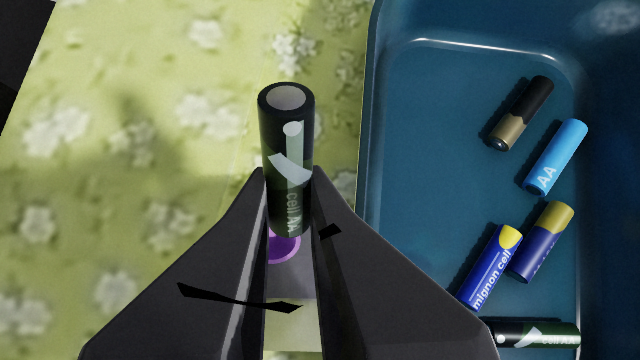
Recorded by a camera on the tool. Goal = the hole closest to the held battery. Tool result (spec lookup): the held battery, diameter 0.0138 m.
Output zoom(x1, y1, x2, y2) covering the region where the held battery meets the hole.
zoom(130, 70, 370, 310)
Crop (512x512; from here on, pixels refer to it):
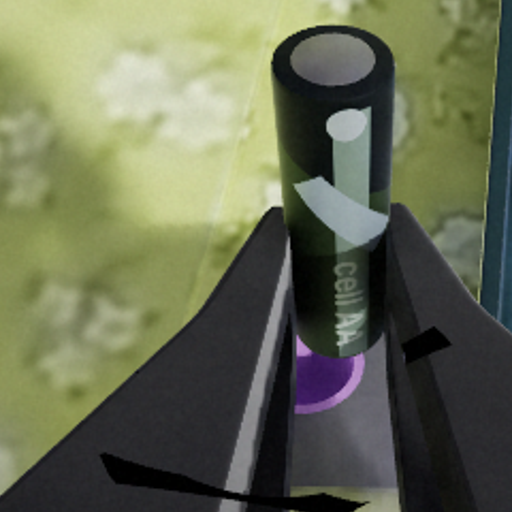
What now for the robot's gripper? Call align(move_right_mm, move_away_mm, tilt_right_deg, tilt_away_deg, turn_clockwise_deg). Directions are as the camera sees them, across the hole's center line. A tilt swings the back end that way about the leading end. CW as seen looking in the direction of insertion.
align(-6.0, 6.1, -2, 4, 0)
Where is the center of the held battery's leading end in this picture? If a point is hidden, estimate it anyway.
(340, 327)
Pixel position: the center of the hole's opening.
(305, 364)
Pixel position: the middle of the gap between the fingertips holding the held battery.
(338, 238)
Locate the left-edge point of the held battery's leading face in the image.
(298, 331)
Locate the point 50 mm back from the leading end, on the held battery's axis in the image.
(333, 61)
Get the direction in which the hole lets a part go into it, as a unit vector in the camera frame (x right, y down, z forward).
[0.00, 0.71, 0.70]
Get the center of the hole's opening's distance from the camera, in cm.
15.6 cm
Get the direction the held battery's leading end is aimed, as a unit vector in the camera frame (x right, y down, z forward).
[-0.04, 0.66, 0.75]
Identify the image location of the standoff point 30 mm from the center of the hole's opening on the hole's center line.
(290, 237)
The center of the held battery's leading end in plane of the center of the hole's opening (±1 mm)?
No
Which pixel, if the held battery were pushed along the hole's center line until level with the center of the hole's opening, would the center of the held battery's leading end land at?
(344, 390)
